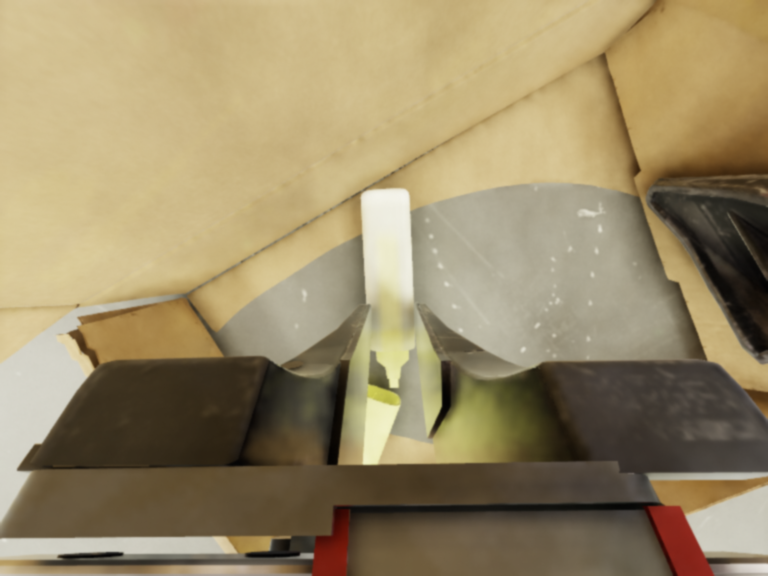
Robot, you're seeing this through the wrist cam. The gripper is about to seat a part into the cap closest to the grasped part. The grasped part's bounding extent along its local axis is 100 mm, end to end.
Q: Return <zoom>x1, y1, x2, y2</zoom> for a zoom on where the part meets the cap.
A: <zoom>300, 300, 470, 470</zoom>
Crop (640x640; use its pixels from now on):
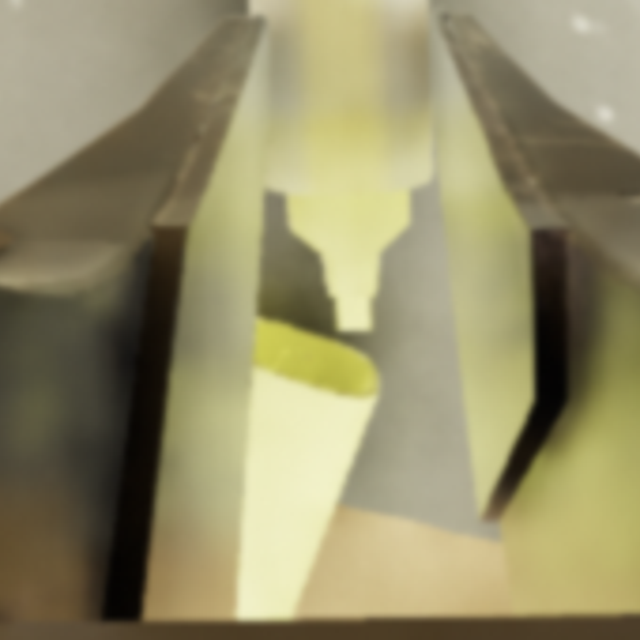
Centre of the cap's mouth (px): (305, 356)
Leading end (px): (354, 328)
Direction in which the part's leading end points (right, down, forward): [0.05, 0.98, 0.17]
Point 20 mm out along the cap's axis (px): (347, 237)
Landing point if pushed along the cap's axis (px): (327, 401)
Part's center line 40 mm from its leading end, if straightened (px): (450, 66)
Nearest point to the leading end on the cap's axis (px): (329, 287)
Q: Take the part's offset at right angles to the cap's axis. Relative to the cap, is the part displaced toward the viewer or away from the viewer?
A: Toward the viewer
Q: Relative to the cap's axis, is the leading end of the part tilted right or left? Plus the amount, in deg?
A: Right, 21°
